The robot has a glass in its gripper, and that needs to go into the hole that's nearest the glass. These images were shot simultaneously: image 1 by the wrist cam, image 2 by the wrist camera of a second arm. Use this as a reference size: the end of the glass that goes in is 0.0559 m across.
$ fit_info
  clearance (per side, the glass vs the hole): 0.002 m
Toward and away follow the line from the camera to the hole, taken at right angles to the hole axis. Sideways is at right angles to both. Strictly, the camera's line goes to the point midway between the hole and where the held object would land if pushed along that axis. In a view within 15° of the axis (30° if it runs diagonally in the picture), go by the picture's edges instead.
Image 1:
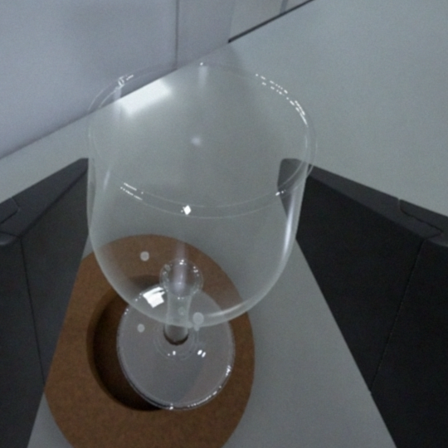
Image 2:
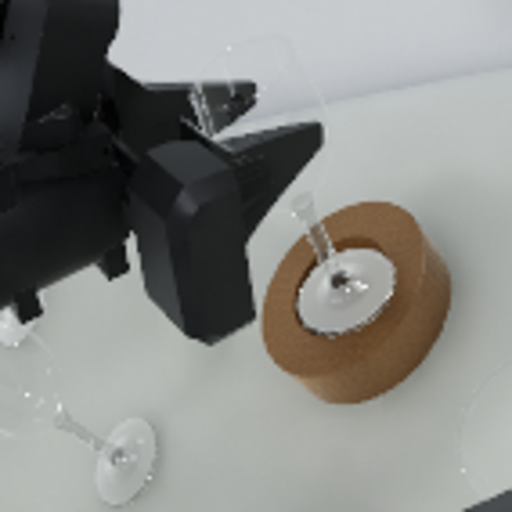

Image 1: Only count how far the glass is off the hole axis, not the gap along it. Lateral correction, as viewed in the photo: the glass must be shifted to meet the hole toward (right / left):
Left

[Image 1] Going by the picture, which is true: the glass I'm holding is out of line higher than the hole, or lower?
lower

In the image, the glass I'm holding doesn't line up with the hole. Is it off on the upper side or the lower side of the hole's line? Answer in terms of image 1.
lower

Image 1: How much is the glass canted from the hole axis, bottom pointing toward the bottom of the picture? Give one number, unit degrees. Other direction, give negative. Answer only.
11

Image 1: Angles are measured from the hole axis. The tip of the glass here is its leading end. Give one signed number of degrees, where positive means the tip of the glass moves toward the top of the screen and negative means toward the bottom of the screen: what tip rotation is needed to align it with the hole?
11

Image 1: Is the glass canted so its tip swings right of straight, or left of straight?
Left

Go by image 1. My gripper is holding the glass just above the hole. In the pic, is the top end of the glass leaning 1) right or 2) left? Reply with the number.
1
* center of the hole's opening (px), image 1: [145, 336]
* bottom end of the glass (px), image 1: [175, 339]
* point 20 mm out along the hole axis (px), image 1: [143, 330]
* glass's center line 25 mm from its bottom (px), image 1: [176, 320]
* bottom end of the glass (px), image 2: [347, 293]
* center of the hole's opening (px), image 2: [339, 284]
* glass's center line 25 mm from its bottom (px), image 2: [329, 259]
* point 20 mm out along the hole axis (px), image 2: [319, 263]

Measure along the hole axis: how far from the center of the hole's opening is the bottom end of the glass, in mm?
Unclear at this size: roughly 0 to 11 mm. A closer look would help.
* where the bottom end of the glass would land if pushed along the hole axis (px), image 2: [352, 298]
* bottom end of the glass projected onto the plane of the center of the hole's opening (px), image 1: [175, 341]

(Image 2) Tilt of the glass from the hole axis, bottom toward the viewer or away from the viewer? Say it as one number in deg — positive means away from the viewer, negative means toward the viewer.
0
